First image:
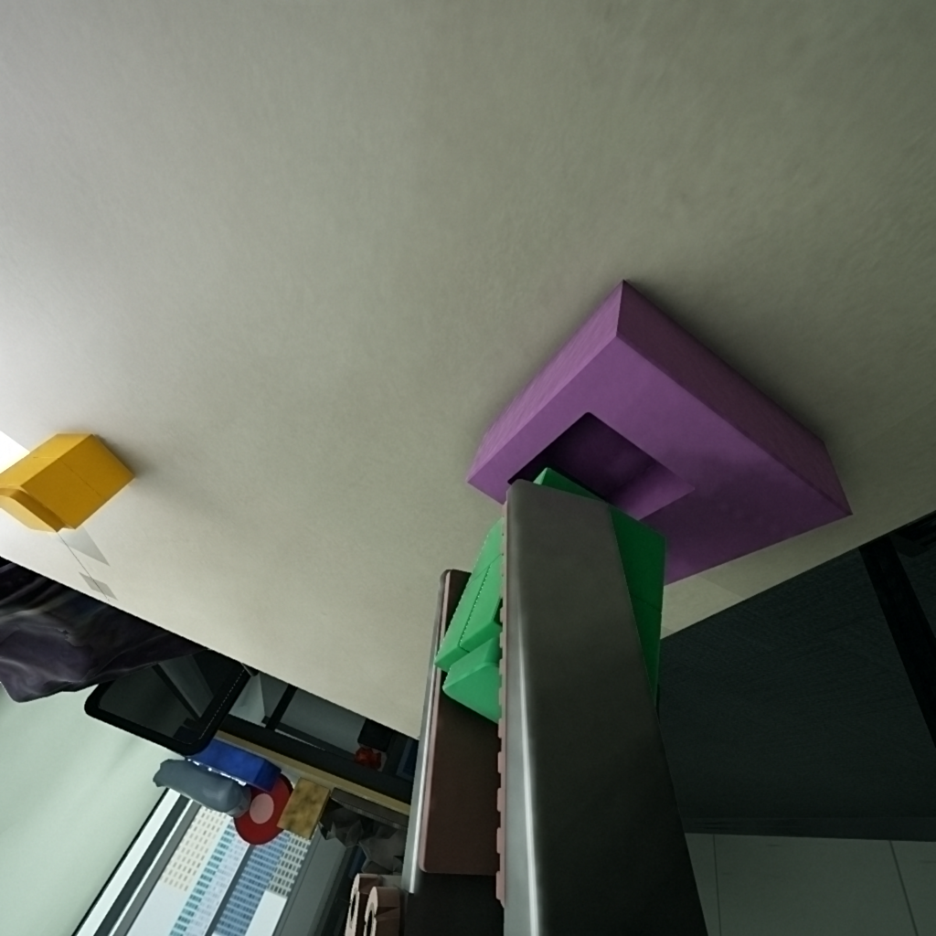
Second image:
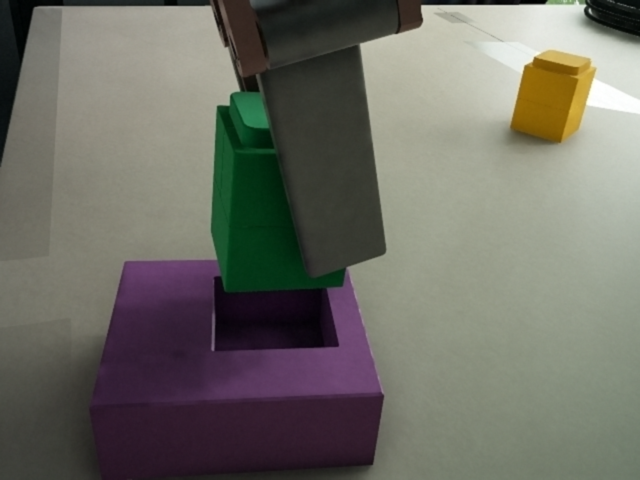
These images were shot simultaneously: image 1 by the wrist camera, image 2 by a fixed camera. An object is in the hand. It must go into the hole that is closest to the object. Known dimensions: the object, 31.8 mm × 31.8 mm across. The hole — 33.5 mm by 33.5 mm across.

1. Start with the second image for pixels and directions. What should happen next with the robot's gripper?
Swing the object's back end 4° left, pivoting on its leading end. Twist it 8° clockwise, as seen from its back end. Move the object 6 mm to the near side. Then push it straight in.
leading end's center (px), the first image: (569, 534)
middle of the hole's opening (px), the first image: (593, 485)
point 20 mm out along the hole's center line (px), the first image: (585, 547)
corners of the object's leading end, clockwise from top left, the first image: (547, 466), (668, 538), (587, 588), (489, 531)
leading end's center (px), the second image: (273, 257)
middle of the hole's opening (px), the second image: (272, 309)
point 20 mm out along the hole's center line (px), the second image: (274, 250)
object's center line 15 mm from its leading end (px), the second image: (278, 210)
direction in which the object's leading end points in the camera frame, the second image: [-0.13, 0.86, 0.50]
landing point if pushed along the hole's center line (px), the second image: (272, 295)
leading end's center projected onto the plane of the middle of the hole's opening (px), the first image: (576, 495)

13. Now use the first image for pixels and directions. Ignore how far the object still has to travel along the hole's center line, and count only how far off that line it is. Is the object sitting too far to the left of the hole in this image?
Yes

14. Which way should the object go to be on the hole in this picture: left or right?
right
